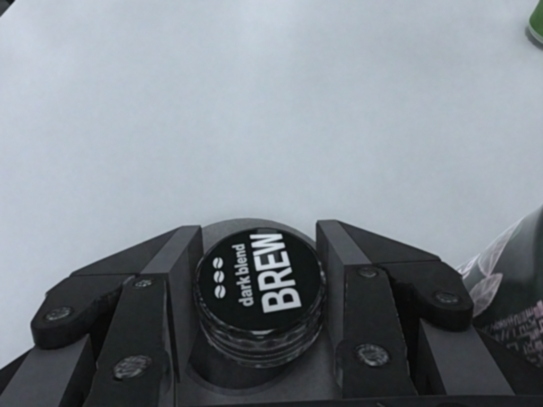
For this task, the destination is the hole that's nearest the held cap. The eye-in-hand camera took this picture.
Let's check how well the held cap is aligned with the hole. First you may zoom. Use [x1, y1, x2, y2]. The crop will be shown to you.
[100, 117, 390, 407]
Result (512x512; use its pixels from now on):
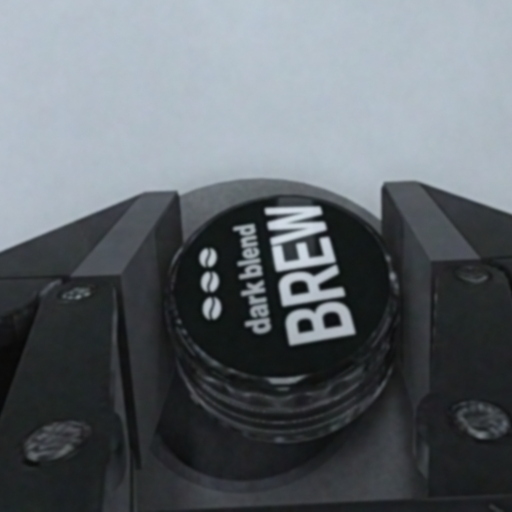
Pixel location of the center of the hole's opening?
(249,346)
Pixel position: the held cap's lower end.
(286,334)
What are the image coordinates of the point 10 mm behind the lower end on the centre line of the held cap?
(284,302)
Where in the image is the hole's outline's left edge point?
(131,381)
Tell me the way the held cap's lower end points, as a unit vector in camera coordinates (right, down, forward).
[0.03, 0.74, 0.67]
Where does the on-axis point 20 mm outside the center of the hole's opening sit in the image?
(236,310)
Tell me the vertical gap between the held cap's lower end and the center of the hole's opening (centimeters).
0.82
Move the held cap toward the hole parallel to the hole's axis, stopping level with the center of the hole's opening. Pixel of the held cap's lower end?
(288,347)
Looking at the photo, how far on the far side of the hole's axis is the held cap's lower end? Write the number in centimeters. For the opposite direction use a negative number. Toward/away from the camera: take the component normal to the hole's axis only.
-0.23
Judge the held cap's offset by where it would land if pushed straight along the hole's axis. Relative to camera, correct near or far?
Far
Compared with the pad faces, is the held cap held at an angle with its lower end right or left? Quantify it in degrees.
0 degrees
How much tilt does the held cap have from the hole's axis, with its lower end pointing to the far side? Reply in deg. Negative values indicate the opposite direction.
-12
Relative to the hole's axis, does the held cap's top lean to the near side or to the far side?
far side
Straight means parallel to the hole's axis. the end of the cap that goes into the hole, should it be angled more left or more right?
right
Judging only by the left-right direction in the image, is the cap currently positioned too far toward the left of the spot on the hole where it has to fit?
No
